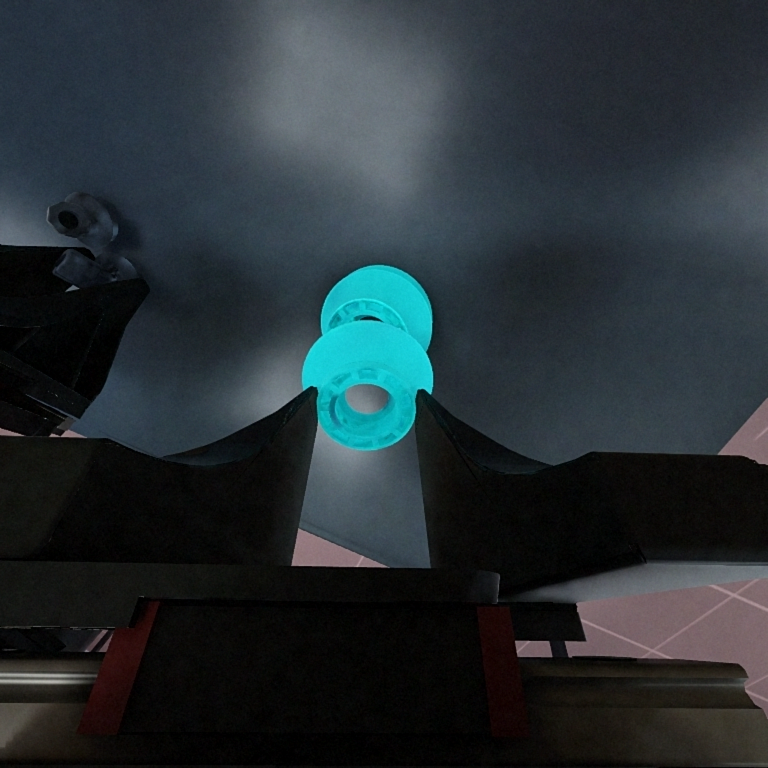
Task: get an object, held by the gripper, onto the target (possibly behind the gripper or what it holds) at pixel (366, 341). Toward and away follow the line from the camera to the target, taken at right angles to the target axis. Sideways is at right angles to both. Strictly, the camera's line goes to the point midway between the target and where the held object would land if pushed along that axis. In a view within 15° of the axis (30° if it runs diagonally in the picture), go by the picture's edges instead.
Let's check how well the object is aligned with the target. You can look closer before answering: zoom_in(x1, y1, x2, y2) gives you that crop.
zoom_in(230, 240, 490, 500)
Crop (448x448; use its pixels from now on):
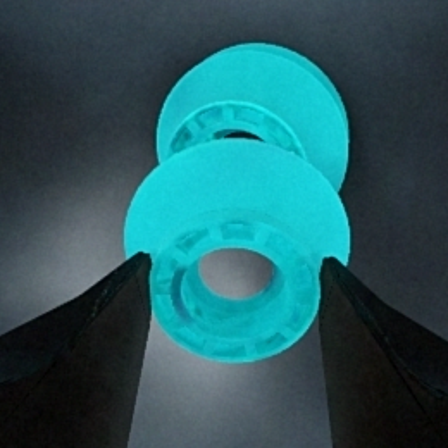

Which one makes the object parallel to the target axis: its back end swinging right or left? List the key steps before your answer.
Leading end at [237, 245]
20 mm back along its center line: [235, 283]
If it were straight, that would be at [221, 277]
The difference has a component of 14.3 px right
At about 3.96 px/mm, that's 14.3 / 3.96 = 3.6 mm
Its back end leans asin(3.6 / 20) = 10° that way, so its leading end points left
=> left

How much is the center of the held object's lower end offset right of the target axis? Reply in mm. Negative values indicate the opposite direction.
10.6

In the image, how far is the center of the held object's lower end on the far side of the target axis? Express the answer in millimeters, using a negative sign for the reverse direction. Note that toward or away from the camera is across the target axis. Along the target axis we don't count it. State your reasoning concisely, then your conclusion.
Leading end at [237, 245], target at [235, 174]
Gap along the axis ≈ 11.9 mm
Pushed straight on, it lands at [245, 229]
Its miss has a component of 42.4 px away from the camera
Scale that way ≈ 3.14 px/mm
Offset = 42.4 / 3.14 = 13.5 mm
=> 13.5
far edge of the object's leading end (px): [190, 326]
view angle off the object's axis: 29 deg
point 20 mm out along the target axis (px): [219, 197]
